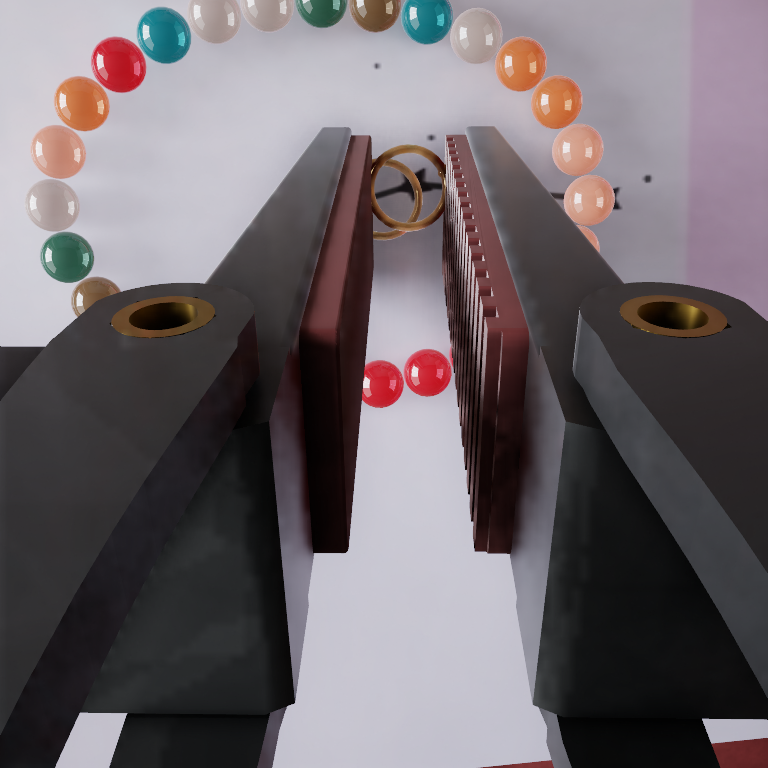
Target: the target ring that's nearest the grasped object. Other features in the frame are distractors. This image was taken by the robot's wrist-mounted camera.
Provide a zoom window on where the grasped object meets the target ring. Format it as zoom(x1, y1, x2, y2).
zoom(300, 90, 520, 310)
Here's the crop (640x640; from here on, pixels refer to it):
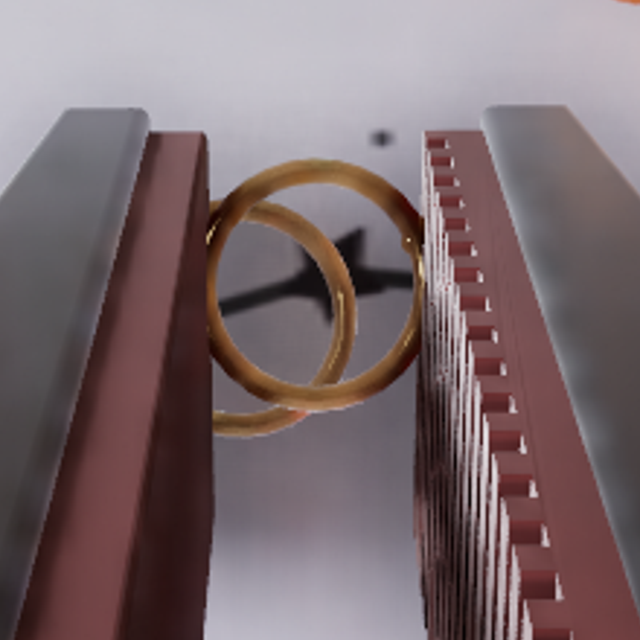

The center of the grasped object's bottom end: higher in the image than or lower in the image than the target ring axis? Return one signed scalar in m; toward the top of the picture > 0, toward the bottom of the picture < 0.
0.0012

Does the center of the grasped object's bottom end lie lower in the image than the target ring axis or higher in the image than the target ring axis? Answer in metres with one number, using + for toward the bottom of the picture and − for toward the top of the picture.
-0.0012

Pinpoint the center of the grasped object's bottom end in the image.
(321, 283)

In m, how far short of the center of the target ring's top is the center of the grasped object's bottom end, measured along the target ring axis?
Unclear when looking along the axis: about 0.0000 to 0.0070 m. A side view would help.

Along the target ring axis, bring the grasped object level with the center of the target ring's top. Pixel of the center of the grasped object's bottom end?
(313, 287)

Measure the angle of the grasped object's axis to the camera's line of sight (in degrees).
0.6

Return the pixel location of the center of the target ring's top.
(237, 310)

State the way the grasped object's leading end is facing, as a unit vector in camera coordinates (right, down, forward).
[0.02, -0.24, 0.97]

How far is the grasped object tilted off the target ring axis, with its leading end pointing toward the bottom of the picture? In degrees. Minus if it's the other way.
-2.8
